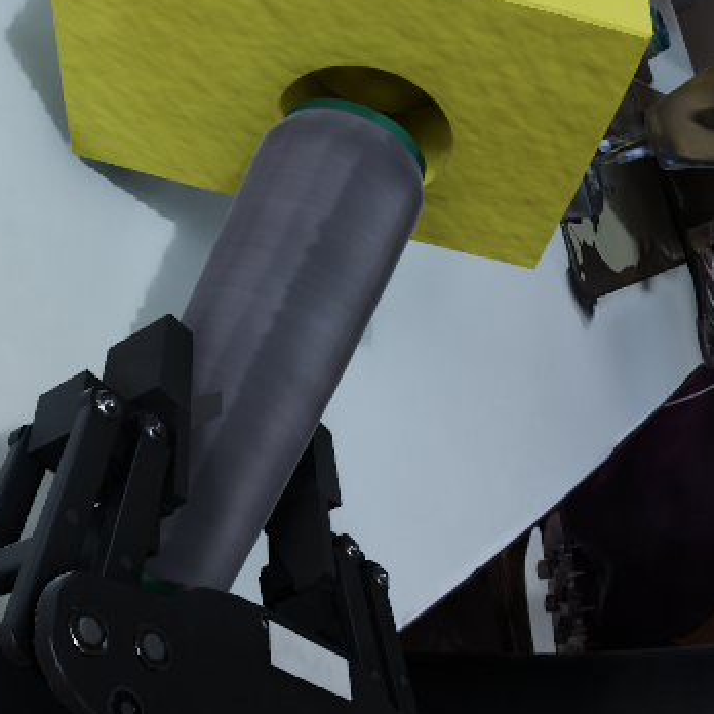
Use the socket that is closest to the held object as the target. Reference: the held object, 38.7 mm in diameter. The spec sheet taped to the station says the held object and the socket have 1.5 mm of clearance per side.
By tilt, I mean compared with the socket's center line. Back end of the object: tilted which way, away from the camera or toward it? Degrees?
Away from the camera, 7°
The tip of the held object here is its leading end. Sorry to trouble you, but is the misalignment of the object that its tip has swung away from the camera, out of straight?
No
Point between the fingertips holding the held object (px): [227, 397]
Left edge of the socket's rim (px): [275, 111]
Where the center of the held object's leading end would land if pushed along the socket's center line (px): [358, 132]
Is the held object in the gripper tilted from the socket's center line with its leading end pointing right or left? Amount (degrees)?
Right, 8°
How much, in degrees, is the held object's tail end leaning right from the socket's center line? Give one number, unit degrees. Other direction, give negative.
-8
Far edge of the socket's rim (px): [347, 190]
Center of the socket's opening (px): [362, 134]
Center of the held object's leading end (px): [353, 151]
